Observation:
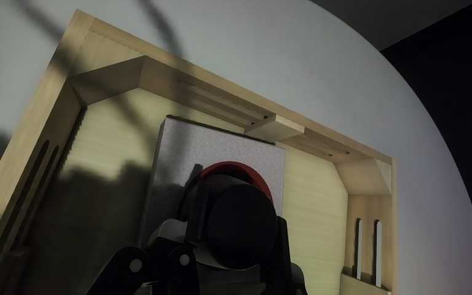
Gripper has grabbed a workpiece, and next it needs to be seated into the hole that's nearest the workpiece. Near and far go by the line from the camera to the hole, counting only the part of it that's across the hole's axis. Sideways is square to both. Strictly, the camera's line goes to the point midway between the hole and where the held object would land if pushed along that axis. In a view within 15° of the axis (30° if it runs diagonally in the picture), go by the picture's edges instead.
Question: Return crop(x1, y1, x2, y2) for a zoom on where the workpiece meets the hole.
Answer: crop(130, 100, 310, 280)
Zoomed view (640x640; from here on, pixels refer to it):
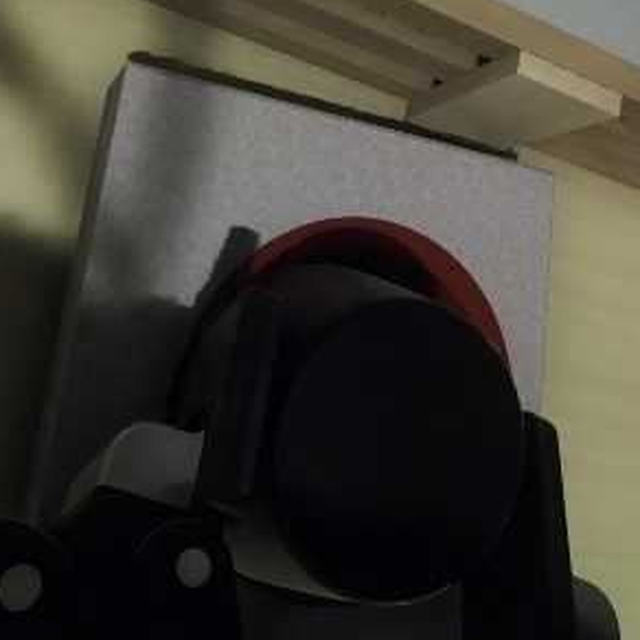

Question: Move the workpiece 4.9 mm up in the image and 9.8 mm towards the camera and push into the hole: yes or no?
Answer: No. That move goes the wrong way. Shift the workpiece 4.9 mm up in the image and 9.8 mm away from the camera. Then guide it straight in.

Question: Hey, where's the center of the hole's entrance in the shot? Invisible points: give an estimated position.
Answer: (361,403)

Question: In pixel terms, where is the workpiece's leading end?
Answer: (317,418)

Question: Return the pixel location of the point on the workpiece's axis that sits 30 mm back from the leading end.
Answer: (386,440)

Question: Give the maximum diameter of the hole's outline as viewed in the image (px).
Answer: 328 px

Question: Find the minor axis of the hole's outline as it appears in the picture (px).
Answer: 281 px

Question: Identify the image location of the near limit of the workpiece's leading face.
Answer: (170,380)

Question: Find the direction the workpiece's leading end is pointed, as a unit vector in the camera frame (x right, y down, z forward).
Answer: [-0.45, 0.15, 0.88]

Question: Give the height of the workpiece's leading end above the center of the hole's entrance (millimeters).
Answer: 1.8 mm

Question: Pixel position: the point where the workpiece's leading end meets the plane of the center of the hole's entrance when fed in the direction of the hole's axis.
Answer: (313,417)
